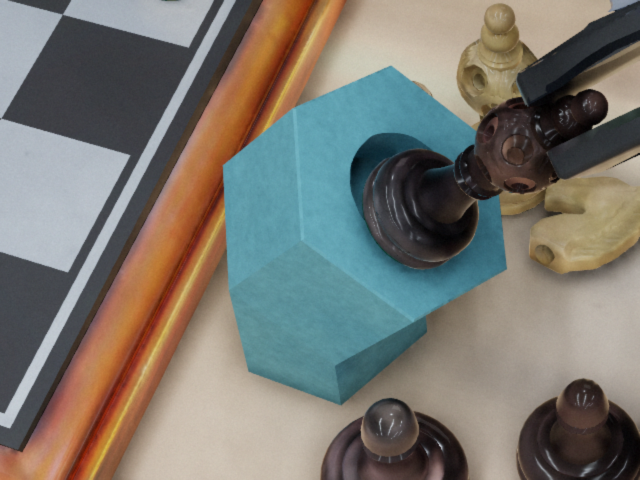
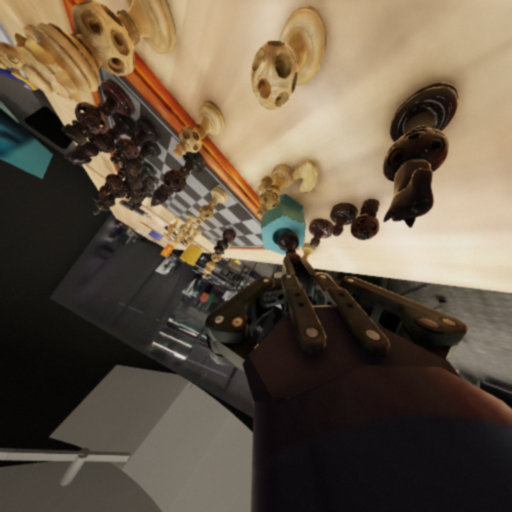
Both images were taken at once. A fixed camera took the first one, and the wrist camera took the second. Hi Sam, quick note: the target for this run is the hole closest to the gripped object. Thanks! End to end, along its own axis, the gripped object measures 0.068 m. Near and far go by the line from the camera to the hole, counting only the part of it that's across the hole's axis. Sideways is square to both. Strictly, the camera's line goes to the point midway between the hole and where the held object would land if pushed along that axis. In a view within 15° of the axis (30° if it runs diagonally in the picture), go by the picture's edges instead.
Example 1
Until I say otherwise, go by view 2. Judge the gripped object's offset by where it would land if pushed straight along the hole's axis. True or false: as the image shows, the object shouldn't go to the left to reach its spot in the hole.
False

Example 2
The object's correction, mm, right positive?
-5.6 mm

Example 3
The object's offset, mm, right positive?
5.6 mm

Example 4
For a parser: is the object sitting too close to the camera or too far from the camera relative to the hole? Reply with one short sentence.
It is too far from the camera.

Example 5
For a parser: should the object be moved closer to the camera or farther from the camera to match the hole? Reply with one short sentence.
It should be moved closer to the camera.
